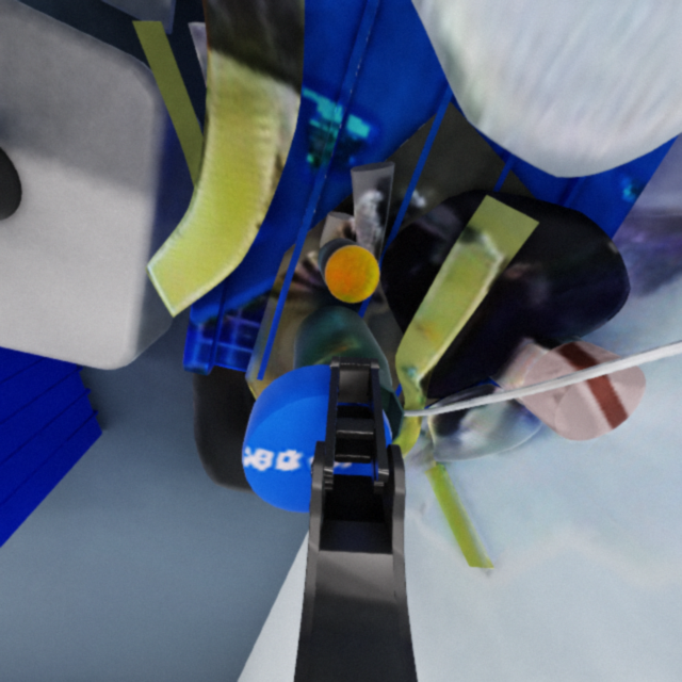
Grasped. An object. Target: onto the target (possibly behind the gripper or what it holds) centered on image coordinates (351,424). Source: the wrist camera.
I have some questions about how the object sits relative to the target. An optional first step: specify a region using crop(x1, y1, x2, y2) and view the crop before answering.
crop(140, 180, 510, 550)
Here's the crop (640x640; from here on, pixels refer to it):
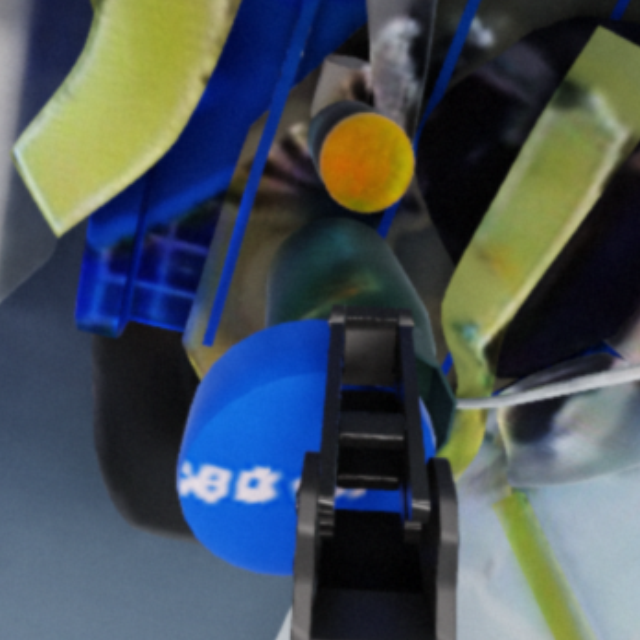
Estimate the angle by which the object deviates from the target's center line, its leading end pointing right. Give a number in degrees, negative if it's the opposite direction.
-3
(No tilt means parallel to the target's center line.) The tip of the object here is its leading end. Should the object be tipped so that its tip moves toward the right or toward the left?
Its tip should move toward the right.
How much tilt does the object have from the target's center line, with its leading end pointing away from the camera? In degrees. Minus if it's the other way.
1
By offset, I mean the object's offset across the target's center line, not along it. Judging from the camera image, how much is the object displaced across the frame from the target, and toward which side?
19.7 mm toward the left
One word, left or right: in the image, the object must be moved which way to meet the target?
right
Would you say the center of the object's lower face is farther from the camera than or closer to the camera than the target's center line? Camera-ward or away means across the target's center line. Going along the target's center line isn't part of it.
closer
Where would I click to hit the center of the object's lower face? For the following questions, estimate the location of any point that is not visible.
(306, 420)
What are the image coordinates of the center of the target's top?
(365, 423)
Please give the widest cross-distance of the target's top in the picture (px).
185 px
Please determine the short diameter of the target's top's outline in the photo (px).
147 px
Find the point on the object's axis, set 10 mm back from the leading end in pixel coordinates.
(309, 441)
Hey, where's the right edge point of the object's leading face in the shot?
(415, 396)
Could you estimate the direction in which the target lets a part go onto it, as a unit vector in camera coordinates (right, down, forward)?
[-0.13, -0.40, 0.91]
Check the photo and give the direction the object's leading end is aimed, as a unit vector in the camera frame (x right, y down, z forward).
[-0.18, -0.37, 0.91]
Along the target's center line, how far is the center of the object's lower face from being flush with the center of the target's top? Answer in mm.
8.7 mm
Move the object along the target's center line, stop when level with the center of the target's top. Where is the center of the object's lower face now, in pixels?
(304, 404)
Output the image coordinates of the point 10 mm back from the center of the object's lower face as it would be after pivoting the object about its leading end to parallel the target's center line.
(308, 442)
